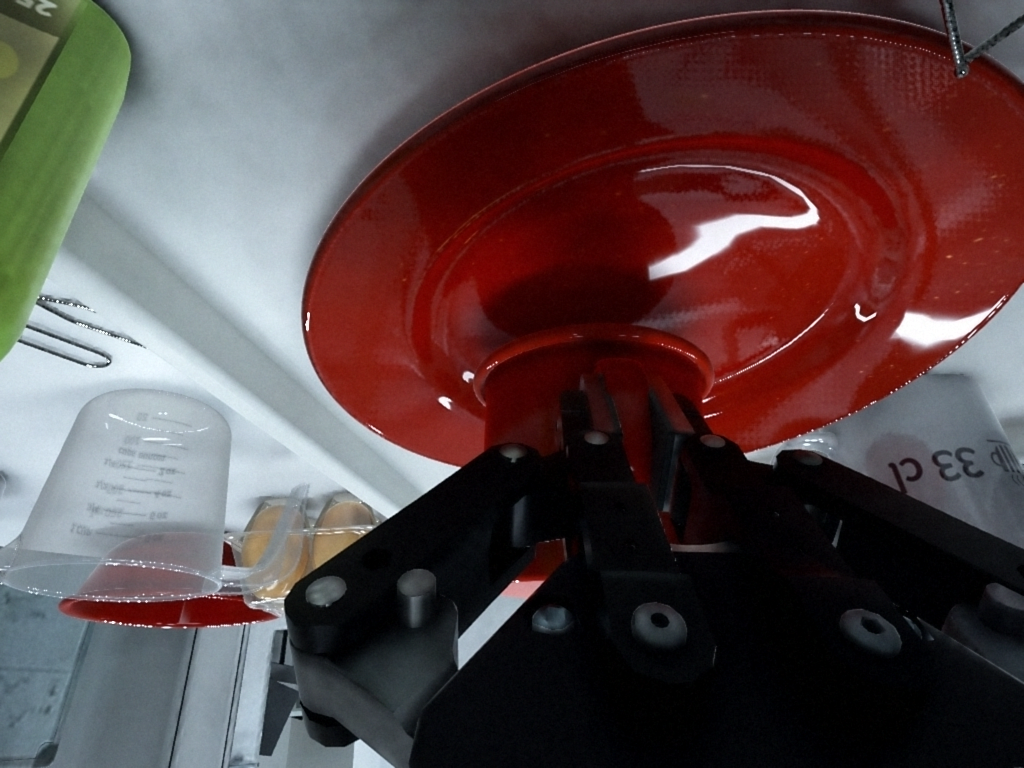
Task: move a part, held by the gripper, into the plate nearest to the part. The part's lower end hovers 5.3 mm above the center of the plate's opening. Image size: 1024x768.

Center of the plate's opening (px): (656, 357)
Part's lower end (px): (590, 378)
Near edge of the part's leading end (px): (572, 321)
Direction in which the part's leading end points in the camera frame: [0.03, -0.91, 0.41]
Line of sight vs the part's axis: 65 deg
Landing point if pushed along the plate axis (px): (589, 366)
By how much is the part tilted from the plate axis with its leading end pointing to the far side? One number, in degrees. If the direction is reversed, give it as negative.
-4
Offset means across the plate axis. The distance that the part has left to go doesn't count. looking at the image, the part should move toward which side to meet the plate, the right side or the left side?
the right side
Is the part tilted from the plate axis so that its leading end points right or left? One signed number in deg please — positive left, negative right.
-6
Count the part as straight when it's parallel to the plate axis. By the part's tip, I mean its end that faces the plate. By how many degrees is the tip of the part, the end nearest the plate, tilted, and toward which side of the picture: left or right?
6° to the right
